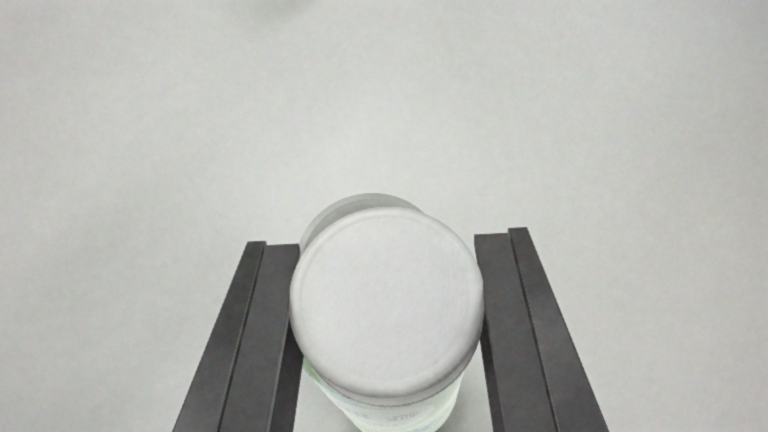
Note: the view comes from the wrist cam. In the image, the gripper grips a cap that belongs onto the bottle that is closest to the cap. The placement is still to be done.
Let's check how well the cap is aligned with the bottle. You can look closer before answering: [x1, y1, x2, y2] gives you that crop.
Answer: [210, 32, 610, 432]
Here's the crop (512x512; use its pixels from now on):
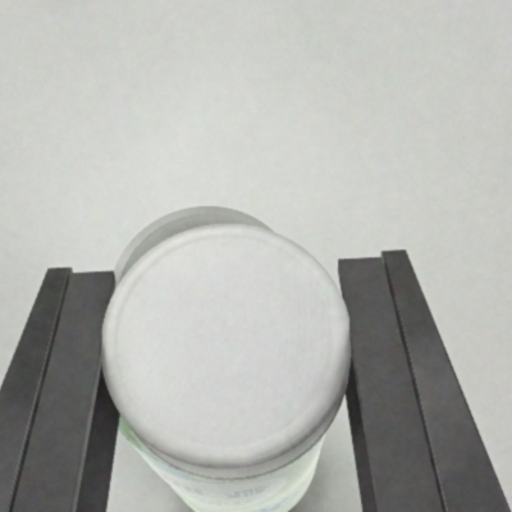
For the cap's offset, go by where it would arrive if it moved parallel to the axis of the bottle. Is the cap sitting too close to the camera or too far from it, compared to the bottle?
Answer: Too close
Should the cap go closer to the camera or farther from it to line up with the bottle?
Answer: Farther
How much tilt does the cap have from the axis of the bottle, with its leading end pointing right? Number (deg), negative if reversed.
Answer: 1
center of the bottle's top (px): [204, 293]
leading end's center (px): [229, 357]
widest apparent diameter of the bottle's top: 195 px
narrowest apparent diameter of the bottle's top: 182 px
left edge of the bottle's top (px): [108, 314]
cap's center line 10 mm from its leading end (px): [225, 341]
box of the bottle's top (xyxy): [108, 205, 301, 389]
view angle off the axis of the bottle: 20°
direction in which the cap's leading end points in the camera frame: [0.07, 0.39, 0.92]
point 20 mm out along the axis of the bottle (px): [194, 250]
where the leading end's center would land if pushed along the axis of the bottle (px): [230, 359]
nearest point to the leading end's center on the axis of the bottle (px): [203, 290]
